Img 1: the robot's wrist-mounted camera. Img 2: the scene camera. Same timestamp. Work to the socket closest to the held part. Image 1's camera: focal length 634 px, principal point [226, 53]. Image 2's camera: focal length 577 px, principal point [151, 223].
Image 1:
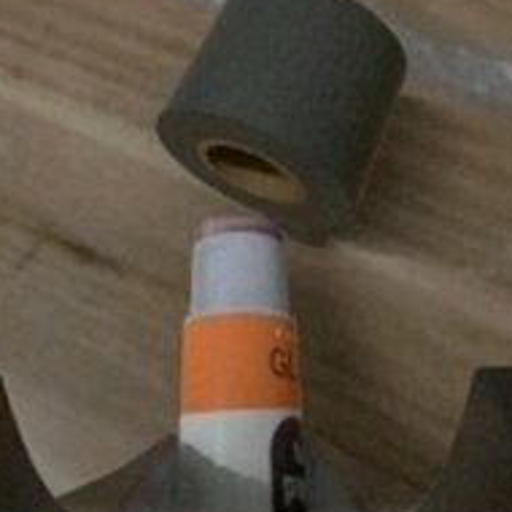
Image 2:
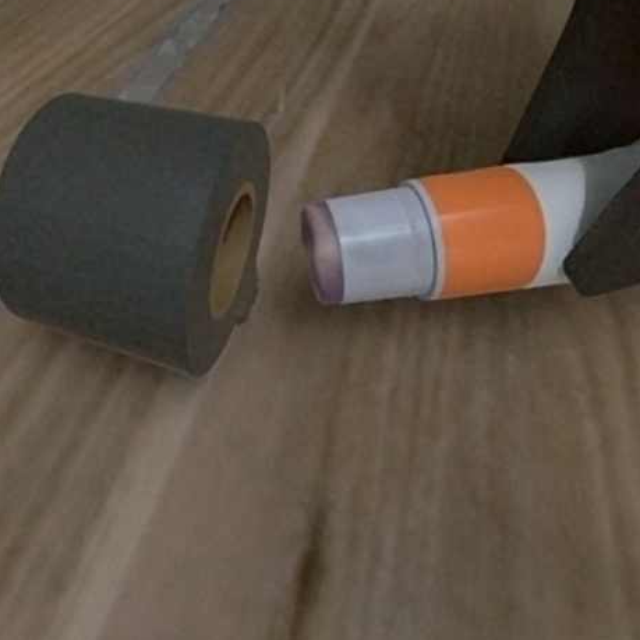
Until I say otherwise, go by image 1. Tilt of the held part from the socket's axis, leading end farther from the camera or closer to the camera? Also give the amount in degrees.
Farther, 10°
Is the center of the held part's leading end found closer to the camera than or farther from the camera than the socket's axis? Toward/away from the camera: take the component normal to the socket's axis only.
Closer
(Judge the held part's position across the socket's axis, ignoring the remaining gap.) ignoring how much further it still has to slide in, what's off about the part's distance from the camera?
it's too close
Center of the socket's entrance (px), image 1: [250, 173]
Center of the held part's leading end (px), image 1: [238, 228]
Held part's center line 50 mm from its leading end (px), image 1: [240, 444]
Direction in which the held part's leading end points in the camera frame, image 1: [0.00, -0.79, 0.61]
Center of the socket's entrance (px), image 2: [234, 250]
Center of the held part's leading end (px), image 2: [305, 255]
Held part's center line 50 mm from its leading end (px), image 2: [534, 223]
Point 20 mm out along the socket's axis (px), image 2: [318, 271]
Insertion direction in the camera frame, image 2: [-0.91, -0.22, 0.36]
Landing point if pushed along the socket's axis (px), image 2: [238, 239]
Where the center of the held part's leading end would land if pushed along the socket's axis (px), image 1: [261, 177]
